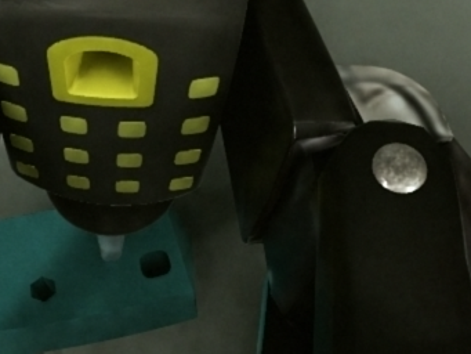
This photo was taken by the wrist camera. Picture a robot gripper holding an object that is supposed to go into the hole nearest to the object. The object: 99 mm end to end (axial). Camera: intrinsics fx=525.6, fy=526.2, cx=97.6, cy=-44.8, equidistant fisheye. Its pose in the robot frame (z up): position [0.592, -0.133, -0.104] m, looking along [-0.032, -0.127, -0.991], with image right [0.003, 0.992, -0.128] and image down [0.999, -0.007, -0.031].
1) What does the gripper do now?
Swing the object's rear end 8° left and 8° away from the camera, pivoting on its leading end. Shift the object 9.9 mm right. Then slide it straight in.

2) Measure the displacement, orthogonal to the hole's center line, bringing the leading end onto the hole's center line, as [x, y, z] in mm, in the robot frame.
[-2.9, 9.2, -2.4]

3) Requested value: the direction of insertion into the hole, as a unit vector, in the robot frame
[0.83, 0.12, -0.55]

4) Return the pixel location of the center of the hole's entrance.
(155, 264)

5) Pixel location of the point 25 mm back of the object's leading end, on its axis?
(111, 214)

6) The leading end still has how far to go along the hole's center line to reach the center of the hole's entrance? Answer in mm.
12.2 mm

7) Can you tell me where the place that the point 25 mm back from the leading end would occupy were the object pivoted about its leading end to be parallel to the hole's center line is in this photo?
(88, 205)

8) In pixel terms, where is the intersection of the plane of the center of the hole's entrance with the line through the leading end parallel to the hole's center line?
(118, 276)
